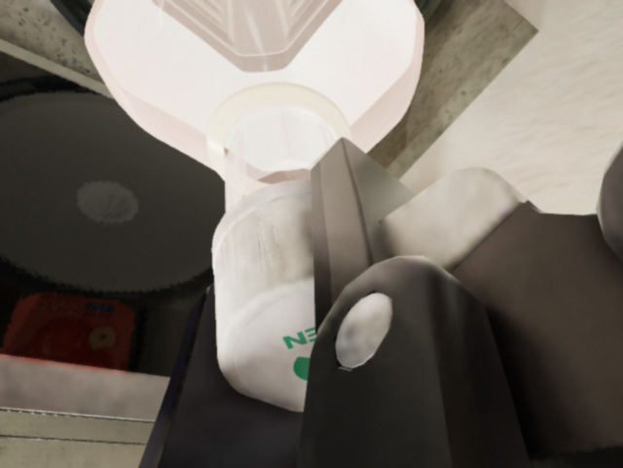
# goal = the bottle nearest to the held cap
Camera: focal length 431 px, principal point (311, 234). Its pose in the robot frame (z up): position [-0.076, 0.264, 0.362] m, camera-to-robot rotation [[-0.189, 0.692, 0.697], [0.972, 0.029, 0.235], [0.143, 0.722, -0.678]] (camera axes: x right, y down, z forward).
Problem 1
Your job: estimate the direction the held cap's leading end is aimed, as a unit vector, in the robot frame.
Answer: [0.16, 0.01, -0.99]
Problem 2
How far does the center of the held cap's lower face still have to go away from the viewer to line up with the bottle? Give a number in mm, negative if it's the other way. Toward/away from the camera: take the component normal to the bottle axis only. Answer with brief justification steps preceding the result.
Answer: Leading end at (300, 252), bottle at (293, 212)
Gap along the axis ≈ 8.7 mm
Pushed straight on, it lands at (294, 218)
Its miss has a component of 6.4 px away from the viewer
Scale that way ≈ 3.7 px/mm
Offset = 6.4 / 3.7 = 1.7 mm
=> -1.7
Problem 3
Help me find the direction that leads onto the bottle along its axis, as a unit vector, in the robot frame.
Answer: [0.00, 0.00, -1.00]
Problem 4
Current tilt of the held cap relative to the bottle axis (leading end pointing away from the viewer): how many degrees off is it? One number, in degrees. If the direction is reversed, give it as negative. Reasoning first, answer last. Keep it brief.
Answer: Leading end at (300, 252)
10 mm back along its center line: (308, 291)
If it were straight, that would be at (307, 297)
The difference has a component of 5.6 px toward the viewer
At about 3.52 px/mm, that's 5.6 / 3.52 = 1.6 mm
Its back end leans asin(1.6 / 10) = 9° that way, so its leading end points away from the viewer
=> 9
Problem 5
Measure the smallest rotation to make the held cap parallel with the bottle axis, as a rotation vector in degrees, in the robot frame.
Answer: [-1, 9, 0]
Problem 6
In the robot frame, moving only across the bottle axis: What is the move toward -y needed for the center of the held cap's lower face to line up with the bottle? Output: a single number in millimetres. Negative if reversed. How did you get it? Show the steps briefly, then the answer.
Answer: Move to the right ≈ 0.0 mm, along [-0.28, 0.96, 0.00]
Move away from the viewer ≈ -1.7 mm, along [0.96, 0.28, 0.00]
y: 0.0 × 0.96 + -1.7 × 0.28 = -0.5 mm
=> 0.5
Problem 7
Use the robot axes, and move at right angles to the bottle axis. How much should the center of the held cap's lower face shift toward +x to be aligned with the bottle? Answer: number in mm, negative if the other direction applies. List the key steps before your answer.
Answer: Move to the right ≈ 0.0 mm, along [-0.28, 0.96, 0.00]
Move away from the viewer ≈ -1.7 mm, along [0.96, 0.28, 0.00]
x: 0.0 × -0.28 + -1.7 × 0.96 = -1.6 mm
=> -1.6
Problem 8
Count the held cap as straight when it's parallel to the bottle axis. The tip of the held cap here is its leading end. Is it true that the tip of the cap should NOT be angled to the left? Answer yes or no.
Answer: yes
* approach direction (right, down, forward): [-0.14, -0.72, 0.68]
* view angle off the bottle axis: 44°
